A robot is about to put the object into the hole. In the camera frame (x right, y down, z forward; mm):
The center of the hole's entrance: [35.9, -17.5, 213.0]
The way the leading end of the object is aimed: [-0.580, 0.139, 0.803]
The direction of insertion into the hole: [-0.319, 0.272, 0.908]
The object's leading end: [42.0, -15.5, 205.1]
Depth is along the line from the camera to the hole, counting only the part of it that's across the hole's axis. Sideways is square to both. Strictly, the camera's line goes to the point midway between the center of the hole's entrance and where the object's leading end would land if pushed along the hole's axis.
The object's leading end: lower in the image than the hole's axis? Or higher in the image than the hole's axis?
lower
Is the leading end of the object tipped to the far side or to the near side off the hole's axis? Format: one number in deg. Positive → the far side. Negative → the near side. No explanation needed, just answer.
-10
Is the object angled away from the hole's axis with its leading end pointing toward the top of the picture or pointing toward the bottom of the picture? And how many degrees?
up, 15°
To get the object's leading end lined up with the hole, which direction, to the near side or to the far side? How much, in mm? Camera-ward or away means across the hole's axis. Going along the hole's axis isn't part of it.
near side, 0.2 mm
